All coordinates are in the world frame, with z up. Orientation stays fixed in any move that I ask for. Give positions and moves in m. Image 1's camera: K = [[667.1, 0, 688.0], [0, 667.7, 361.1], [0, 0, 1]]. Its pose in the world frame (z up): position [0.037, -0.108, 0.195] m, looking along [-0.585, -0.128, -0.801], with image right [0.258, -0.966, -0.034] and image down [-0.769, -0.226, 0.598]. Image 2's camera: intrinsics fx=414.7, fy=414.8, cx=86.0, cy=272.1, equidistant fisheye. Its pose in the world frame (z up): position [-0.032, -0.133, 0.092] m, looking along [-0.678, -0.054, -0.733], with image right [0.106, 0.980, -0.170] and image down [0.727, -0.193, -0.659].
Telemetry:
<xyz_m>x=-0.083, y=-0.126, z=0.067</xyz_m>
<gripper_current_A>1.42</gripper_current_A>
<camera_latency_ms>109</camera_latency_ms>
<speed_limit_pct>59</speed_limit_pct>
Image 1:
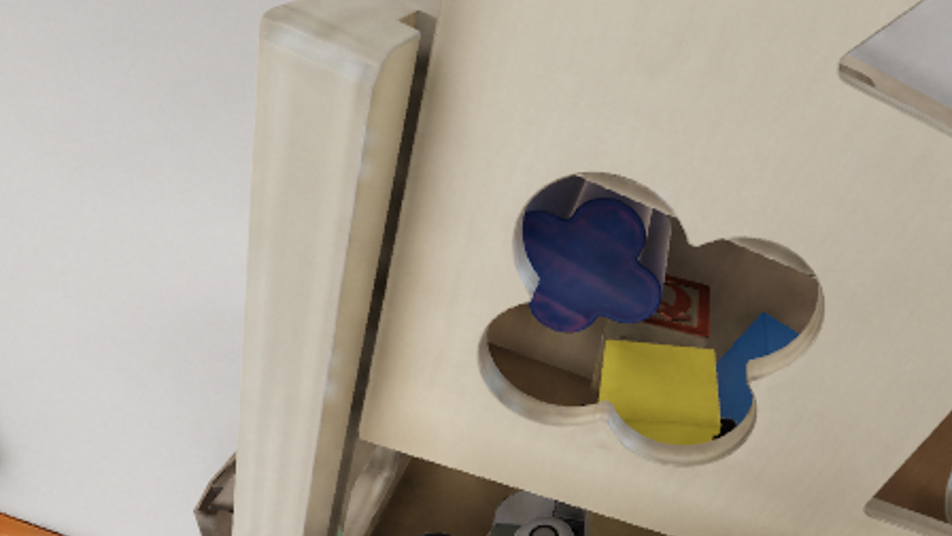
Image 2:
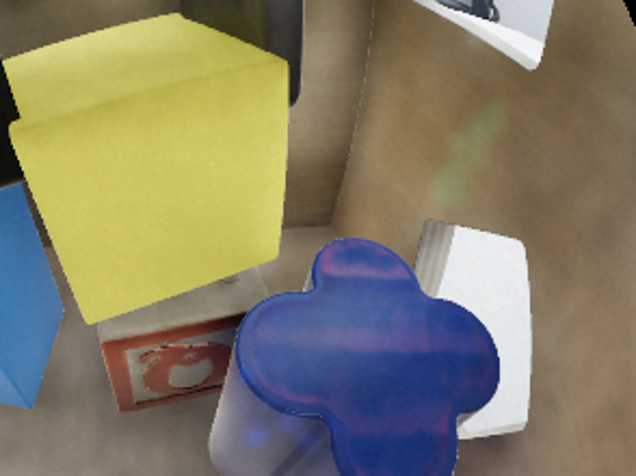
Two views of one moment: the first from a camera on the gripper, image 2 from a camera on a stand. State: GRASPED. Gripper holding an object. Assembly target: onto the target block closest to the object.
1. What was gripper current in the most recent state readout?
1.42 A
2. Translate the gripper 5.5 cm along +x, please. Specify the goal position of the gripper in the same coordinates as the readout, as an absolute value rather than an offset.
x=-0.028, y=-0.126, z=0.067
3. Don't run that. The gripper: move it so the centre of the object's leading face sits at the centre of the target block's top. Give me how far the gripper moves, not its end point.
x=-0.001, y=0.003, z=-0.008
